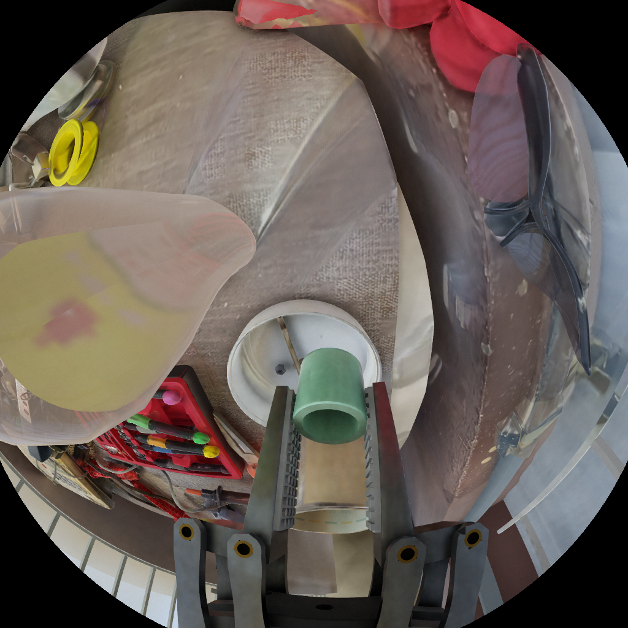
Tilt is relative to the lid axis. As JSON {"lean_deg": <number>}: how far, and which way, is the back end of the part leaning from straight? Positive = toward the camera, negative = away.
{"lean_deg": -6.0}
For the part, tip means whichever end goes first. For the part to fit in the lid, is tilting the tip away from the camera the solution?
Yes
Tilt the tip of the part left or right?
Left
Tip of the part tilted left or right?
Right
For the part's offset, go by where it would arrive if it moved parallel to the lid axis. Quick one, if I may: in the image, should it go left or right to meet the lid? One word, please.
left
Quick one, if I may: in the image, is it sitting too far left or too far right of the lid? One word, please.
right
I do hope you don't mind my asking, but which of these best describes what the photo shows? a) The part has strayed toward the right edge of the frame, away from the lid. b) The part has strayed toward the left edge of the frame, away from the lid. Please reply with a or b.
a
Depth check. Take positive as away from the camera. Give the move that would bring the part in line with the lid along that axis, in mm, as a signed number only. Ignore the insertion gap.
+25
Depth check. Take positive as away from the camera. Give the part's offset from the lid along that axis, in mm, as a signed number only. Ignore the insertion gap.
-25
